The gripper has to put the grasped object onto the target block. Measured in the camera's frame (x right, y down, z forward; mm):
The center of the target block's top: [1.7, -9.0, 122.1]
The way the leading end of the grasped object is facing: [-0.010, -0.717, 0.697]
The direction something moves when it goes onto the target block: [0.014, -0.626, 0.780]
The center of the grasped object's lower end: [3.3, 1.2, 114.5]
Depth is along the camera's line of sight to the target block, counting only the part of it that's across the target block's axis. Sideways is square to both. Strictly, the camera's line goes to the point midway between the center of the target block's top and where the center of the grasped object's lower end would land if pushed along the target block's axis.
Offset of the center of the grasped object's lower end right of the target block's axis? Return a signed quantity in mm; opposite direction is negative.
1.7

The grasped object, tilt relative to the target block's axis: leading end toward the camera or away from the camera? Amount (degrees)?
Toward, 7 degrees

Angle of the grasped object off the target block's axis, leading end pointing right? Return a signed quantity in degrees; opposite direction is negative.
-1

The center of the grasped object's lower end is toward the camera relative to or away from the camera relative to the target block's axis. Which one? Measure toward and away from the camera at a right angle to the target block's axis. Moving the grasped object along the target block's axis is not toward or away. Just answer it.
Away
